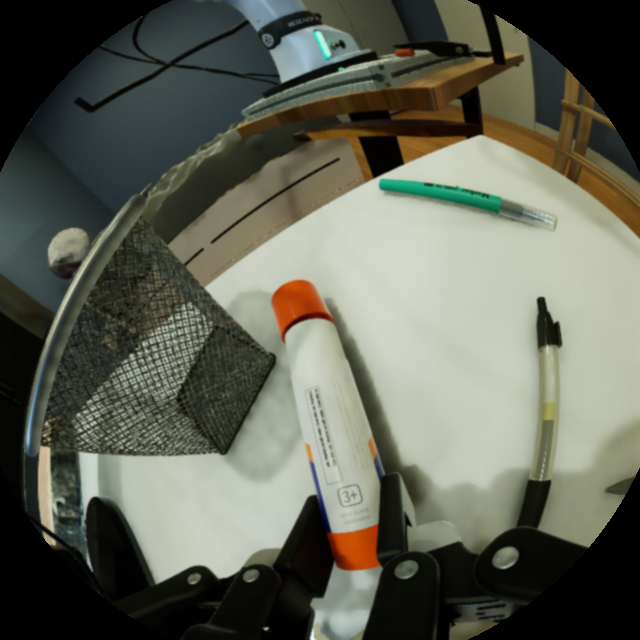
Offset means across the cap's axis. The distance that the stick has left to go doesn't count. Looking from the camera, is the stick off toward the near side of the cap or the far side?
Near side
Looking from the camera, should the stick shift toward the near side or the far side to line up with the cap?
Far side
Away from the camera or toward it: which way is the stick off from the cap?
toward
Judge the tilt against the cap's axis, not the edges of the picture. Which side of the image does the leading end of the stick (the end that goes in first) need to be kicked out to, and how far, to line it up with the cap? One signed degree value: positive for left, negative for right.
7°
